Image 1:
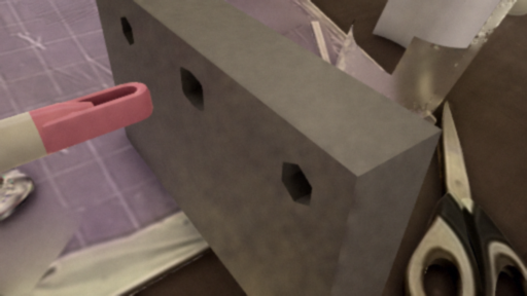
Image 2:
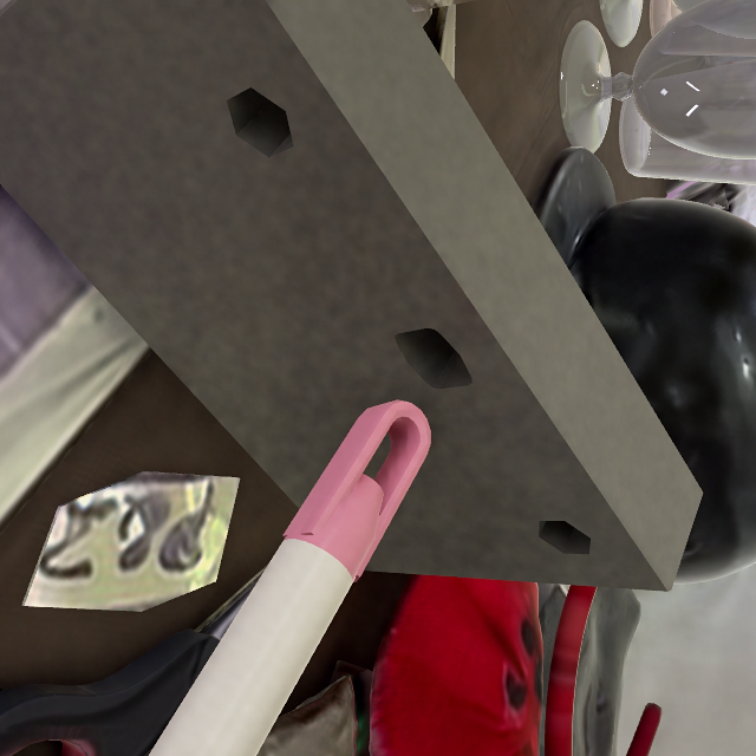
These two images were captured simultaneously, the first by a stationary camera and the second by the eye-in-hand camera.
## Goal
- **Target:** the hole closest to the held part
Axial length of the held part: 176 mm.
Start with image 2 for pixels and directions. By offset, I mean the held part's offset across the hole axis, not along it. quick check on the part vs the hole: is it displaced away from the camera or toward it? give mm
toward the camera, 2.0 mm

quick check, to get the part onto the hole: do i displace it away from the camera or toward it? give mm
away from the camera, 2.0 mm

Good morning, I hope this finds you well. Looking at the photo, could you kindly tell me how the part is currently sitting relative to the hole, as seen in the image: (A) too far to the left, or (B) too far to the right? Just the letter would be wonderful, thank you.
B

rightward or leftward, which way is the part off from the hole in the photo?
rightward

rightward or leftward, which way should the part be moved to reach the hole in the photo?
leftward
